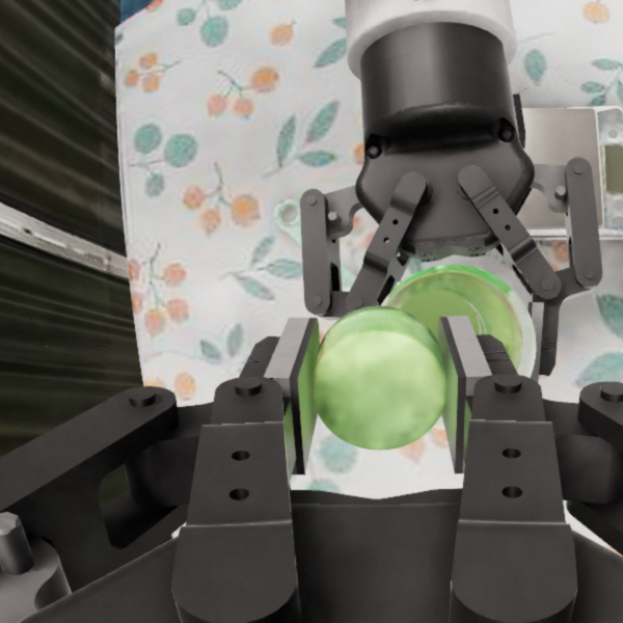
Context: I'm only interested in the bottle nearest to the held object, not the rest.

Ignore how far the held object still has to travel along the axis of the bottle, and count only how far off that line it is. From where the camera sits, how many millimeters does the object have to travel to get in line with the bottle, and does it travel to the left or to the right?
10.1 mm, to the right
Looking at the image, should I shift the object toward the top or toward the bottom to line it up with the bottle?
Shift it toward the top of the image.
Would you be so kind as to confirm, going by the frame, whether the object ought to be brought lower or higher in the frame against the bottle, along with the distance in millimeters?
Higher, 11.0 mm
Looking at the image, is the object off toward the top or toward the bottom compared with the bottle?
It's off toward the bottom of the image.
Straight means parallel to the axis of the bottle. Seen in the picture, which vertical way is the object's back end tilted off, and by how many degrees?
Down, 25°
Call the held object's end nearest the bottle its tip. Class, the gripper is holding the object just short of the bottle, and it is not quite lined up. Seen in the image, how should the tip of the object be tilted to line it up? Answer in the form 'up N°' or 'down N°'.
down 25°
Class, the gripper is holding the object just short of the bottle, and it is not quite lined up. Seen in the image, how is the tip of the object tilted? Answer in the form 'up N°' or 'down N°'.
up 25°
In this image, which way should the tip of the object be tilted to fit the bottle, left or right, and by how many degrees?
Right, 11 degrees
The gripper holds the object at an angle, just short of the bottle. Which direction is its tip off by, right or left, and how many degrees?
Left, 11 degrees
